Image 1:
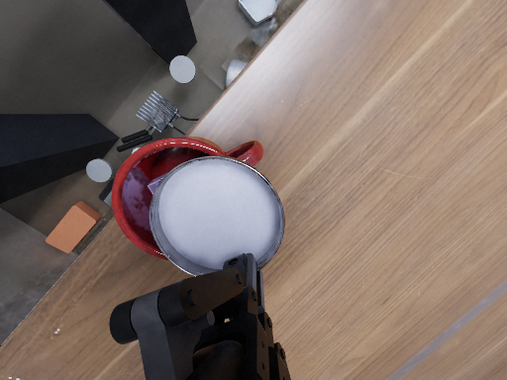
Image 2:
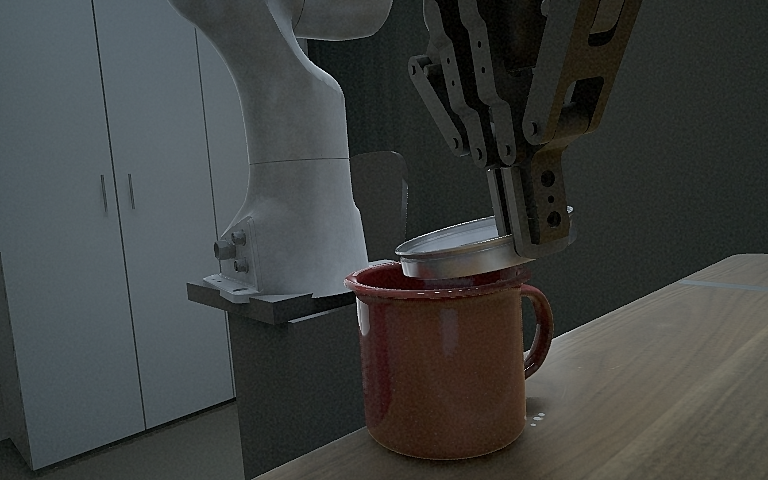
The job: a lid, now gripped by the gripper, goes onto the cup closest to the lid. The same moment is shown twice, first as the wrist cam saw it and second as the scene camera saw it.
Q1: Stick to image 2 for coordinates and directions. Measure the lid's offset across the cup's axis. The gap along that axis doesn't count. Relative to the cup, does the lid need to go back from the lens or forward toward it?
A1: Back from the lens, 4.8 mm.
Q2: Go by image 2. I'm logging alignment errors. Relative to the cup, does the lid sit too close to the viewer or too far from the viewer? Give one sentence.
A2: It sits too close to the viewer.
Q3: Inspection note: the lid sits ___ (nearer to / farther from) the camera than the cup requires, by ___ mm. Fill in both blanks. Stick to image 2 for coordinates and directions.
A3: Nearer to, 4.8 mm
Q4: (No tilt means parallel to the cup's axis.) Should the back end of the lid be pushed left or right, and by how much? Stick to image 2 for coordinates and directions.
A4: Right, 10°
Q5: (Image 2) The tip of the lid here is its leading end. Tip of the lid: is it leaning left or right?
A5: Right.
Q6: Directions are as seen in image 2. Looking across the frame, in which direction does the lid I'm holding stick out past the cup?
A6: To the right.
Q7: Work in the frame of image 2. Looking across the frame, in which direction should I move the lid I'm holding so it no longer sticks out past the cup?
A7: To the left.
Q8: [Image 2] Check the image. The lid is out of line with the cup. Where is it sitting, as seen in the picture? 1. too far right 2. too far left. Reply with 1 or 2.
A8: 1
